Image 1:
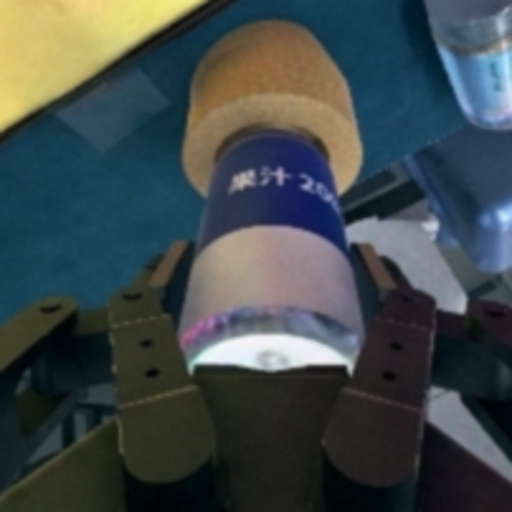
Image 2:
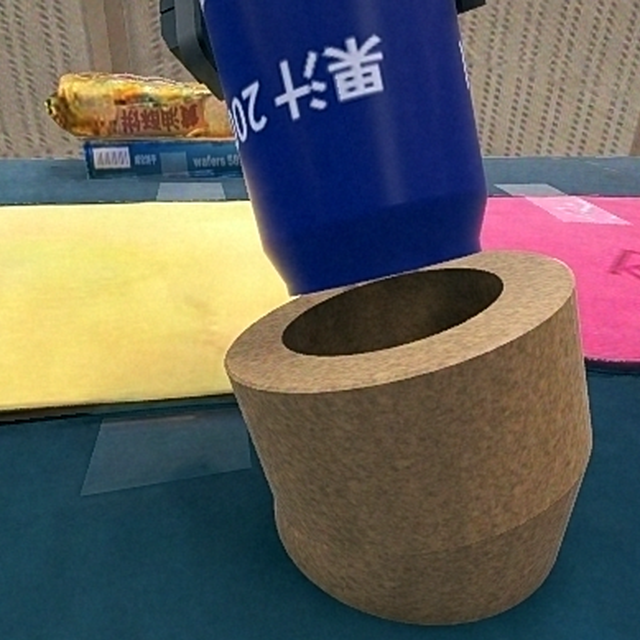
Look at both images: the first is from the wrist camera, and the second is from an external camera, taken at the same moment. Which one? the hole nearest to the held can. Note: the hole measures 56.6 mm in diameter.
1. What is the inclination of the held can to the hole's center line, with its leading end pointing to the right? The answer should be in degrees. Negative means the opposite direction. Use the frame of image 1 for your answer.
1
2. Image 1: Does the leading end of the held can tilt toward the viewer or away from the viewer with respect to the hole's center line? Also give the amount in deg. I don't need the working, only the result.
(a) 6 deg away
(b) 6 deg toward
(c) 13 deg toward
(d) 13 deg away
d
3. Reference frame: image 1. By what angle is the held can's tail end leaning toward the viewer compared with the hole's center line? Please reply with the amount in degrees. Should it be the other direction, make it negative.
13
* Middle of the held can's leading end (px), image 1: [272, 173]
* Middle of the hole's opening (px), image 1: [272, 165]
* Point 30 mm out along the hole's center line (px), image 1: [272, 215]
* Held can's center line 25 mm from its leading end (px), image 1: [272, 208]
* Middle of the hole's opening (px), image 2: [388, 307]
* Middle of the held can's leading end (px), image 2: [383, 273]
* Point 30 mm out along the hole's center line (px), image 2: [358, 187]
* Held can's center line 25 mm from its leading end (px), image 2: [361, 172]
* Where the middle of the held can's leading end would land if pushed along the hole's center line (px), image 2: [390, 303]
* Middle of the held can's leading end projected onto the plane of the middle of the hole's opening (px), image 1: [272, 161]
